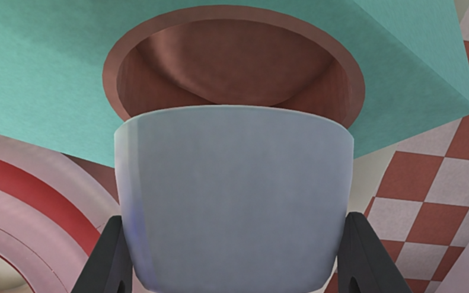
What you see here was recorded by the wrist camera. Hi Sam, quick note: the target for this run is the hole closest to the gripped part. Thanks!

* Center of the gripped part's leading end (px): (235, 140)
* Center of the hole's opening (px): (234, 112)
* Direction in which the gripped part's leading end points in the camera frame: [0.01, -1.00, 0.09]
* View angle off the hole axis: 58°
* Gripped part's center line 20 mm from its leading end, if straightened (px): (234, 209)
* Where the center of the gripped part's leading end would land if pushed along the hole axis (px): (235, 110)
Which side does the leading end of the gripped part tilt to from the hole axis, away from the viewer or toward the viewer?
Toward
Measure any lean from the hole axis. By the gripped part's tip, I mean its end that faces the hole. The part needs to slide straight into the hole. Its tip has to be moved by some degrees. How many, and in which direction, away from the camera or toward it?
16 degrees, away from the camera.
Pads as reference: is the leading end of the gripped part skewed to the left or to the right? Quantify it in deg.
1° right
